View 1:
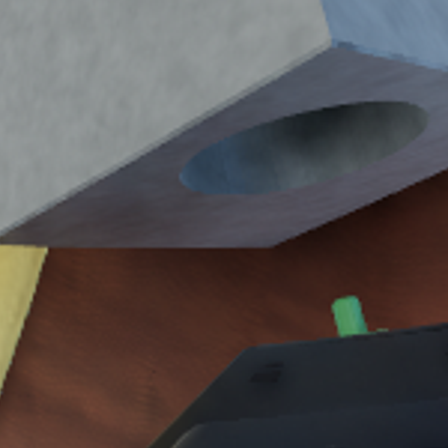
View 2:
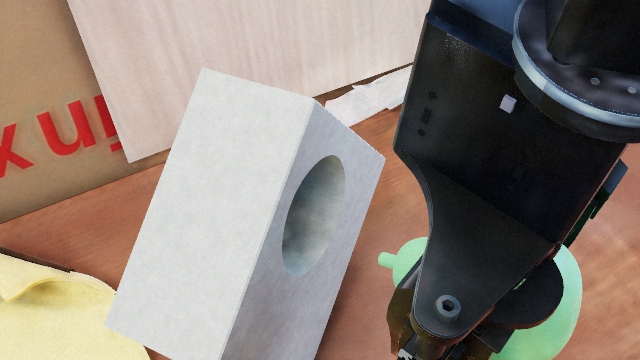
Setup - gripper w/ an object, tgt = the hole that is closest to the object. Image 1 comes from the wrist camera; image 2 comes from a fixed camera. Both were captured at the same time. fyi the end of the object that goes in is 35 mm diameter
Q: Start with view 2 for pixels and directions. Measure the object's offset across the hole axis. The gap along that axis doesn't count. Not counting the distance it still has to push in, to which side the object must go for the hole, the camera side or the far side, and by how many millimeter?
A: To the camera side, 7 mm.
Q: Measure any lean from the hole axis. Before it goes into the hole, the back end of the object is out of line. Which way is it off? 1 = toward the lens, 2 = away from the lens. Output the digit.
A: 1
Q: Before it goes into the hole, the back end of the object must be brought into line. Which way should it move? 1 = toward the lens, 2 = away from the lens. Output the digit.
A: 2
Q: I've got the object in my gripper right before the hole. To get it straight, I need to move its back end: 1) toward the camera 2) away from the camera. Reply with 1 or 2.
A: 2
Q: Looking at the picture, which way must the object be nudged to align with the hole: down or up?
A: Up
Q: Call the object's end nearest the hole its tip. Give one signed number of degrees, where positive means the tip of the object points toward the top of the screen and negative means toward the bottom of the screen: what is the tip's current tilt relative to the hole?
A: -3.6
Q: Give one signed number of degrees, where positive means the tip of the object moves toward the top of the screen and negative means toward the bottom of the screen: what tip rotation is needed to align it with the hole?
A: 3.6
